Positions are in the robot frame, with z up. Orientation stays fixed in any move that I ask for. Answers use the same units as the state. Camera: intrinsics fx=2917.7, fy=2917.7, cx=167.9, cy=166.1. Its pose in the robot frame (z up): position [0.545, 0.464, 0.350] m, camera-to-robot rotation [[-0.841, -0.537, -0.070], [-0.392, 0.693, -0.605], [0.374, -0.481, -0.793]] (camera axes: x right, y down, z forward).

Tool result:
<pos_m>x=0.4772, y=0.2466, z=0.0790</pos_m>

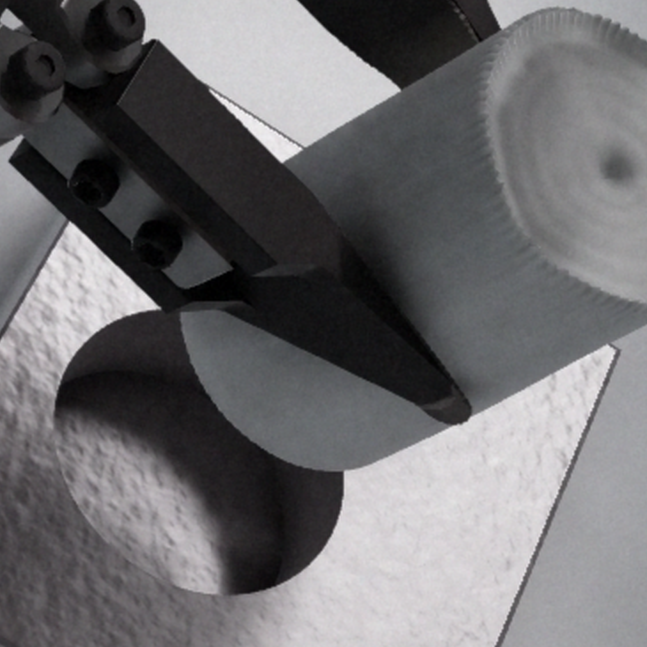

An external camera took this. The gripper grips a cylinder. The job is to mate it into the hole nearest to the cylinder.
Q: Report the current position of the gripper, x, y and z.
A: x=0.4772, y=0.2466, z=0.0790
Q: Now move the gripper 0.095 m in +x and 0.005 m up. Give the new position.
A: x=0.5722, y=0.2466, z=0.0840
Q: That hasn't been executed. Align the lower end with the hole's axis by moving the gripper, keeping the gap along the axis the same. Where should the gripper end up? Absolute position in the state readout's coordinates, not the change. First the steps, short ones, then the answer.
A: Now at x=0.4772, y=0.2466, z=0.0790
Move by x=0.0012, y=0.0104, z=0.0000
x: 0.4772 + 0.0012 = 0.4784
y: 0.2466 + 0.0104 = 0.2570
z: 0.0790 + 0.0000 = 0.0790
=> x=0.4784, y=0.2570, z=0.0790
